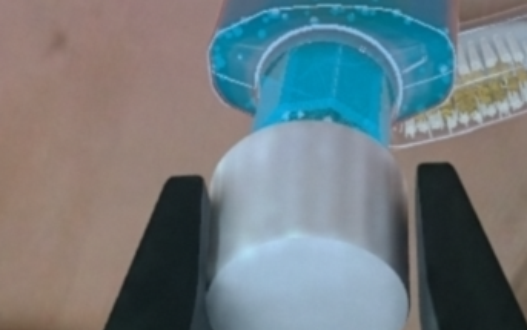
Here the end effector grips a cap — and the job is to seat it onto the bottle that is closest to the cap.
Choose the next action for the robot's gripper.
Tilt the cap's tail end 5° to the left and 6° nearer to the camera, pivoting on its leading end. Shift the cap 4.6 mm further from the camera. Then push it straight on.
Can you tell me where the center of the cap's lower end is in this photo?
(309, 194)
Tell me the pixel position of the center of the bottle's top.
(318, 155)
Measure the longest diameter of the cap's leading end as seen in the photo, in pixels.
197
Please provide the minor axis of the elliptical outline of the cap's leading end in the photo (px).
145
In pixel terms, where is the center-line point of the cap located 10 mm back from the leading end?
(308, 255)
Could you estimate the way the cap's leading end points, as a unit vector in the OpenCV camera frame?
[0.00, -0.67, 0.74]
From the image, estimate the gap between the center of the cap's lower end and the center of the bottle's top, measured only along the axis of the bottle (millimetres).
14.7
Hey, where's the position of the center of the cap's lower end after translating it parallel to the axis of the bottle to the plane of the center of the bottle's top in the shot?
(319, 125)
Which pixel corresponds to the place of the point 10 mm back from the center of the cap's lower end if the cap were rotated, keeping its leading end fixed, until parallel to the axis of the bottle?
(300, 248)
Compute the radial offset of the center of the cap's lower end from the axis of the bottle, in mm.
4.6
